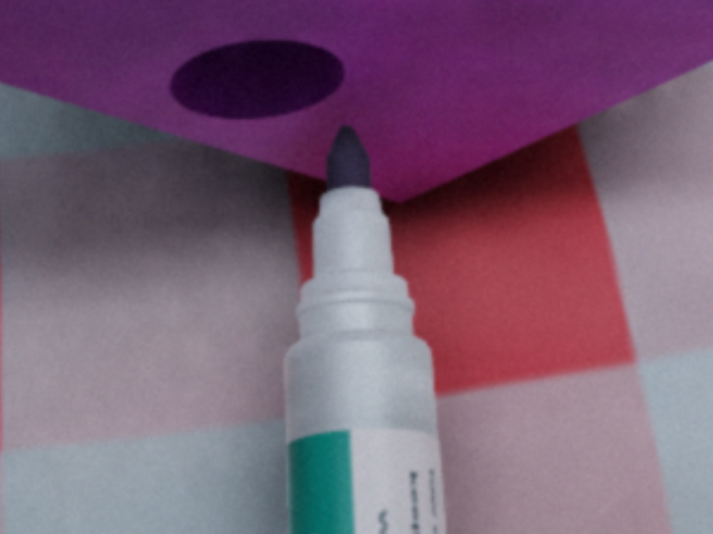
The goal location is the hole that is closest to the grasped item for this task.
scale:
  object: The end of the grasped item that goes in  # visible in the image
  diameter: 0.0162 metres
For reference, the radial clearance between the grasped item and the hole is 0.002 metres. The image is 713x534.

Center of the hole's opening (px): (257, 81)
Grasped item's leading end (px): (346, 126)
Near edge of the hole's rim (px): (250, 40)
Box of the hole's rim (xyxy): [169, 39, 344, 119]
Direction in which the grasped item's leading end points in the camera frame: [-0.03, -0.85, 0.52]
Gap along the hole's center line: 3.1 mm
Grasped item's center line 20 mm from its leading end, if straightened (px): (366, 291)
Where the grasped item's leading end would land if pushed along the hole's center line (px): (343, 102)
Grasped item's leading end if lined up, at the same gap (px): (259, 105)
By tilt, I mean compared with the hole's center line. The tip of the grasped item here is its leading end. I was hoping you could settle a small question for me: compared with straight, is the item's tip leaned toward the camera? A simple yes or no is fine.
Yes
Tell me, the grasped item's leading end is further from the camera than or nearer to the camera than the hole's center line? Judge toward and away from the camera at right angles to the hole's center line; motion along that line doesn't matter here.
Further
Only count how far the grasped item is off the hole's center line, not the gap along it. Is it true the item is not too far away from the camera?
No
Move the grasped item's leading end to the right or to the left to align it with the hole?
Left
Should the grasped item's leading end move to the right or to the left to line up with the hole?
Left
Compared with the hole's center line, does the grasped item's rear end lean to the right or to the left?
Left
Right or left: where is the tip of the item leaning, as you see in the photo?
right
